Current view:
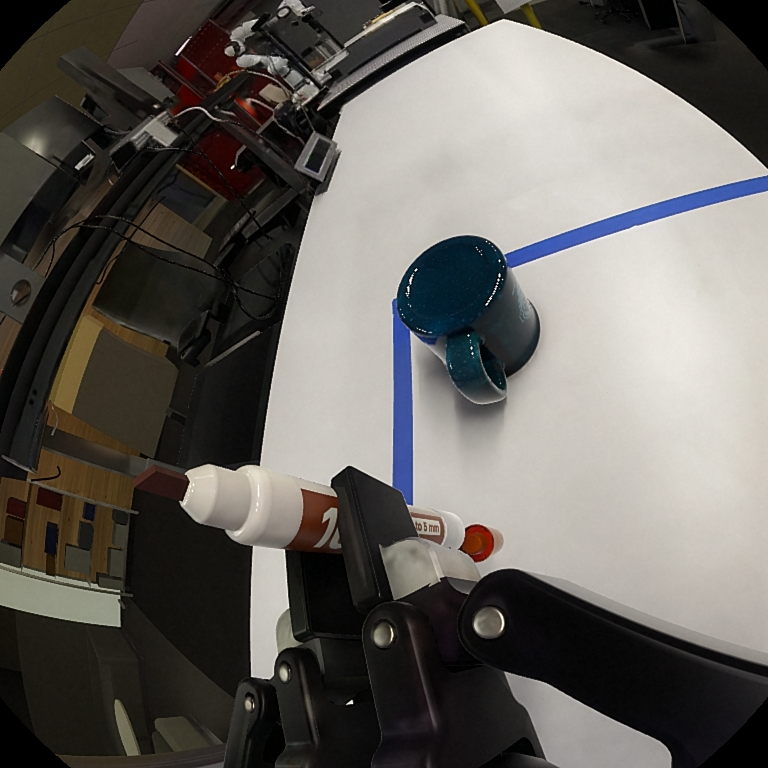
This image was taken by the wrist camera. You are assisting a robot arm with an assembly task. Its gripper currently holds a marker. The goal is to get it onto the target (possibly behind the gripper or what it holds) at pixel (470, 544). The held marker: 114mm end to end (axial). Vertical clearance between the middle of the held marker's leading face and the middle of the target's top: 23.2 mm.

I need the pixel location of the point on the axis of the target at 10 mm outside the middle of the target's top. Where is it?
(462,545)
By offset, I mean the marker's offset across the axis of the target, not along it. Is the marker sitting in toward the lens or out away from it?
out
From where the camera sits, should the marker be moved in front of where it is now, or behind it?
in front
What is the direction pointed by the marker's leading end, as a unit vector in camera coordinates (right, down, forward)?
[0.60, 0.39, 0.70]
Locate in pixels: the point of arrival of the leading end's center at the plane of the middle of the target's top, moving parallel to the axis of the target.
(467,532)
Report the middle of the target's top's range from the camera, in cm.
16.4 cm
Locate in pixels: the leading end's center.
(445,533)
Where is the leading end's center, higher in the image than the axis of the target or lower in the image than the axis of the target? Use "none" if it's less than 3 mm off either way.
Higher
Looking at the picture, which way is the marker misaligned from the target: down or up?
Up
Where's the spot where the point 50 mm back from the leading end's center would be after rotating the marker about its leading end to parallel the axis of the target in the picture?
(366,532)
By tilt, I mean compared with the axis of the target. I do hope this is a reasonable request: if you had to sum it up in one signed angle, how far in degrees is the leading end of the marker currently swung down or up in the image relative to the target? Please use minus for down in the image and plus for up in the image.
-2°
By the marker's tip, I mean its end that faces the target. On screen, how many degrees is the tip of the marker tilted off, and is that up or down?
2°, down
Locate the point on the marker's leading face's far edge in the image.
(425,534)
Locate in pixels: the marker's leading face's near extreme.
(465,531)
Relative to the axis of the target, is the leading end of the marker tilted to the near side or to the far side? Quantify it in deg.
0 deg
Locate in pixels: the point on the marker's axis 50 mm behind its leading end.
(365,525)
